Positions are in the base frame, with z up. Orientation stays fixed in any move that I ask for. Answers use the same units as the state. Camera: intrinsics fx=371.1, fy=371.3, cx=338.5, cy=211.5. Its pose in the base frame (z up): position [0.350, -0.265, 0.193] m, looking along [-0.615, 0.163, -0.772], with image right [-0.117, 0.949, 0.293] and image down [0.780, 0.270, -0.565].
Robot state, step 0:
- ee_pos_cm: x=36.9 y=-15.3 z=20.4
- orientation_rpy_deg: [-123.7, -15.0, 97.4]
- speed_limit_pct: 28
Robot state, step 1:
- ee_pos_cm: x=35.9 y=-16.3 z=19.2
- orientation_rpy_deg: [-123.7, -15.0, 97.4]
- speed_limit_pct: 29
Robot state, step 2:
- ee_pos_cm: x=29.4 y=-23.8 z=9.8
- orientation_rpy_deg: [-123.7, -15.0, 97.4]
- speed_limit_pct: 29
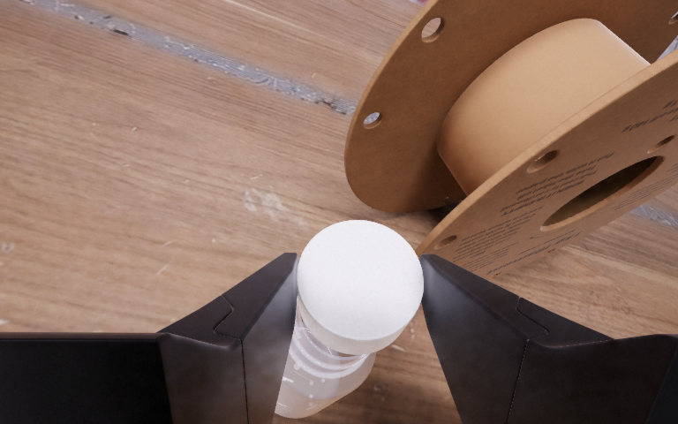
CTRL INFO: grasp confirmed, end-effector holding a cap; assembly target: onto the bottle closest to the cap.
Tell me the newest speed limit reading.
29%
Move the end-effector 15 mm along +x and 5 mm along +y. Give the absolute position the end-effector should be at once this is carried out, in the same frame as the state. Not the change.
x=30.9 y=-23.3 z=9.8
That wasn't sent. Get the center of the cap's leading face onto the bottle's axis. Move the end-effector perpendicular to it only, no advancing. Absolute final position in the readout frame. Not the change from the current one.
x=29.7 y=-23.9 z=9.8
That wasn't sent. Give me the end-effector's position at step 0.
x=36.9 y=-15.3 z=20.4
